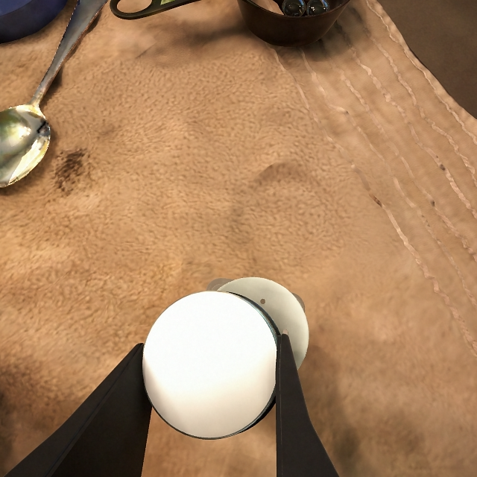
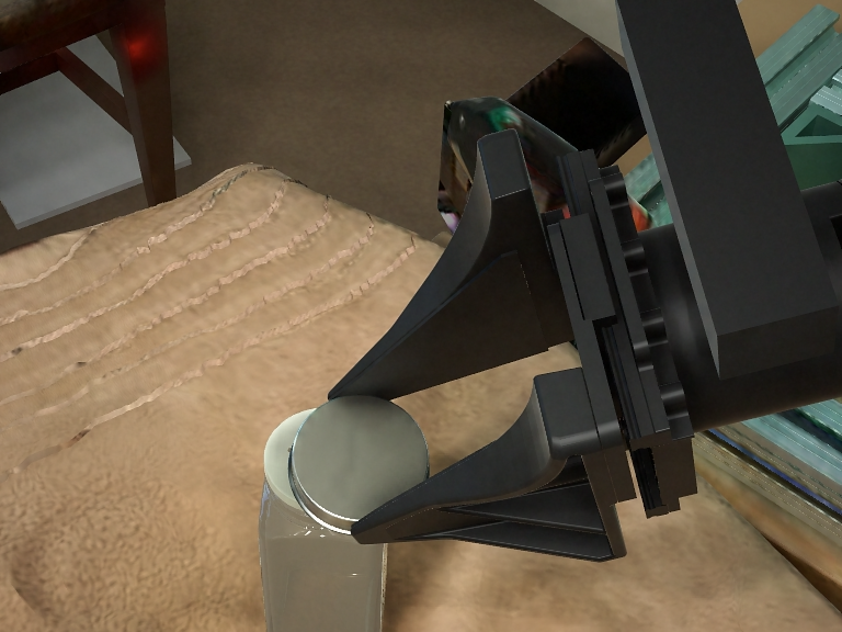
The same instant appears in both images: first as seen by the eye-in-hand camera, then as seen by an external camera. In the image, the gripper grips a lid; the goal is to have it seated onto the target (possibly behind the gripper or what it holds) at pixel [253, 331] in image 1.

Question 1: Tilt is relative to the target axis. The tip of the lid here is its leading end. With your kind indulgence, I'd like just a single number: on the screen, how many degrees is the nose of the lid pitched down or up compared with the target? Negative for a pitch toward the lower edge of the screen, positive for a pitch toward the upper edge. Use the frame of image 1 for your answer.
+2°
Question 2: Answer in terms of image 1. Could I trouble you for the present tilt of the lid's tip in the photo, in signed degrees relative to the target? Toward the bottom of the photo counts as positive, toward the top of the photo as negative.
-2°
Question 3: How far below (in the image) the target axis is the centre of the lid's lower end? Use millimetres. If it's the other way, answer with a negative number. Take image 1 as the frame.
10
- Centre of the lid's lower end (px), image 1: [216, 360]
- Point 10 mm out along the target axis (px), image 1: [256, 329]
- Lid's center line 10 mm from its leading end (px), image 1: [208, 361]
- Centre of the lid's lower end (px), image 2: [358, 469]
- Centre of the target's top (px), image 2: [324, 455]
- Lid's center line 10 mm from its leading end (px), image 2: [360, 457]
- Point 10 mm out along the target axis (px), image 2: [323, 437]
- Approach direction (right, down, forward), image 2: [-0.03, 0.64, 0.76]
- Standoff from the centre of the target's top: 9 mm
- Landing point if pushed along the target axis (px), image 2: [358, 485]
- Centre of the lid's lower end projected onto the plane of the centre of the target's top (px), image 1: [216, 361]
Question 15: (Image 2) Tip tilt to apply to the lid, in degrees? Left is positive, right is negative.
-3°
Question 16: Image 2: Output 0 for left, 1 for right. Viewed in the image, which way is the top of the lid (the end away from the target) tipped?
1
